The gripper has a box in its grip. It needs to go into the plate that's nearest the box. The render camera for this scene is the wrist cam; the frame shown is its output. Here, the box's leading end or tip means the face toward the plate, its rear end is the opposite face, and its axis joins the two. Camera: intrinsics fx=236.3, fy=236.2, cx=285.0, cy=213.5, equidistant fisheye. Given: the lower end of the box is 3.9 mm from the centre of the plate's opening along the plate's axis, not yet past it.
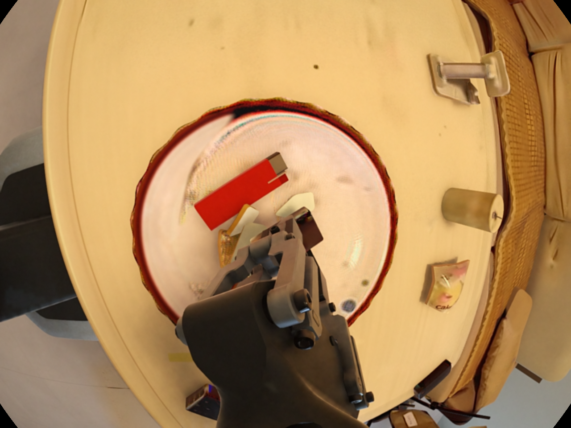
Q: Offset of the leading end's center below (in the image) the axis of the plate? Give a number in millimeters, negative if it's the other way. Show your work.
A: Leading end at (286, 237), plate at (282, 247)
Gap along the axis ≈ 3.9 mm
Pushed straight in, it lands at (285, 236)
Its miss has a component of 11.4 px toward the top of the picture
Scale that way ≈ 1.24 px/mm
Offset = 11.4 / 1.24 = 9.2 mm
So: -9.2

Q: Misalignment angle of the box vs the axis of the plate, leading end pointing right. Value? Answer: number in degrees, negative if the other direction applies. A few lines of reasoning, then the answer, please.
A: Leading end at (286, 237)
10 mm back along its center line: (288, 242)
If it were straight, that would be at (290, 241)
The difference has a component of 1.4 px left
At about 1.36 px/mm, that's 1.4 / 1.36 = 1.0 mm
Its rear end leans asin(1.0 / 10) = 6° that way, so its leading end points right
So: 6

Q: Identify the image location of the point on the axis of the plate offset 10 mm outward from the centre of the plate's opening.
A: (286, 252)

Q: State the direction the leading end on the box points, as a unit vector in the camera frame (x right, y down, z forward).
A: [-0.16, -0.23, 0.96]

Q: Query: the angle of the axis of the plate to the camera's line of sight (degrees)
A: 24°

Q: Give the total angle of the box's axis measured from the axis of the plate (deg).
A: 7°
